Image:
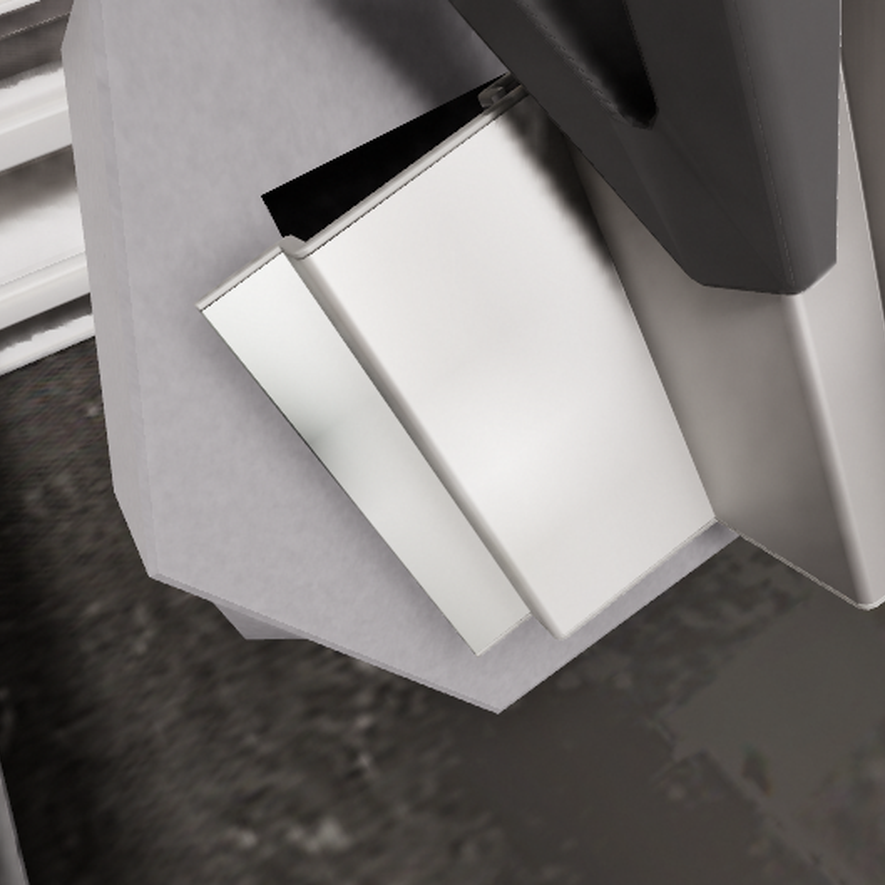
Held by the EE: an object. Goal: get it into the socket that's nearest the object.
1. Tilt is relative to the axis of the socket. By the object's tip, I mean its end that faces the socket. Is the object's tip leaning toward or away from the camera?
It's leaning away from the camera.

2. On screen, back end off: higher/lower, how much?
Lower, 6°

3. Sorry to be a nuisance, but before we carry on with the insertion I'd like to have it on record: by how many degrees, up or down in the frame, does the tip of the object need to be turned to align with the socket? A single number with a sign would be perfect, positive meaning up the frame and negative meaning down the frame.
-6°

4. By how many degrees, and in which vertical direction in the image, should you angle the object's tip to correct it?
6° down

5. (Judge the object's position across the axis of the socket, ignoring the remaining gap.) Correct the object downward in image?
No

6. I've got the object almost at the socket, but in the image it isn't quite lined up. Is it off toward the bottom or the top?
bottom

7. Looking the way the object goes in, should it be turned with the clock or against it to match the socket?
With it

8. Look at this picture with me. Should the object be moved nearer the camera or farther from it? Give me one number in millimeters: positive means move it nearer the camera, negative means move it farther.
-6.7 mm

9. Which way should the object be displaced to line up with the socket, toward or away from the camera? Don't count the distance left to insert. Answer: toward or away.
away
